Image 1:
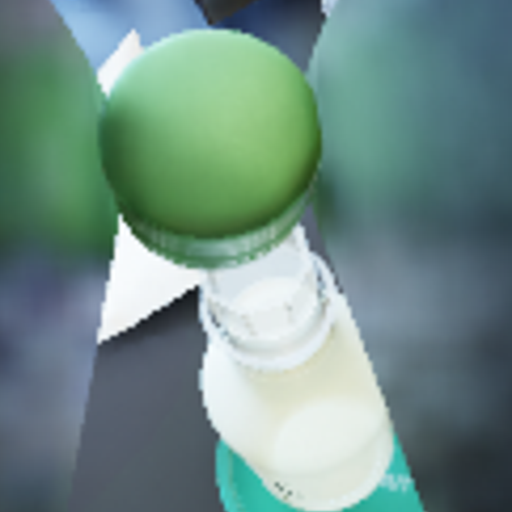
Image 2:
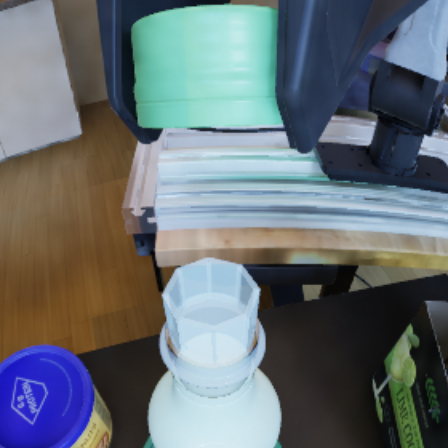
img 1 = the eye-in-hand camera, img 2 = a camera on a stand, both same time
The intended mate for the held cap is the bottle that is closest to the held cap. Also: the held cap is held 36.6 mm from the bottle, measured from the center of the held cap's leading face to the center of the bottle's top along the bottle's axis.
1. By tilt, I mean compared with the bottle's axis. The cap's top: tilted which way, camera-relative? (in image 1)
Toward the camera.
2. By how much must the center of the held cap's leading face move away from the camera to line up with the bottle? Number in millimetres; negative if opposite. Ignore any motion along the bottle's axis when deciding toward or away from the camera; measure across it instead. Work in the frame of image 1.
6
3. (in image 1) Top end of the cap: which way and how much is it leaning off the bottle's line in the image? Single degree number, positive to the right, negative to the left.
6°
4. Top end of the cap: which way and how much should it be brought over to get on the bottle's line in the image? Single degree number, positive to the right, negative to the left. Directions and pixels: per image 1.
-6°
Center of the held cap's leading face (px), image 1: (211, 173)
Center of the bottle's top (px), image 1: (252, 260)
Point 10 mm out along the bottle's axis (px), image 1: (242, 233)
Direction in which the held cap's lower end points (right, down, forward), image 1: [0.02, 0.36, 0.93]
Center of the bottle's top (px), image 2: (211, 291)
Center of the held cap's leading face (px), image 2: (221, 118)
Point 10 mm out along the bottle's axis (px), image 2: (210, 258)
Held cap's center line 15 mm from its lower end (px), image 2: (216, 27)
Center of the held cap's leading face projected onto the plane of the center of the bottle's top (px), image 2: (221, 273)
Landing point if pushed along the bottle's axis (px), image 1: (257, 289)
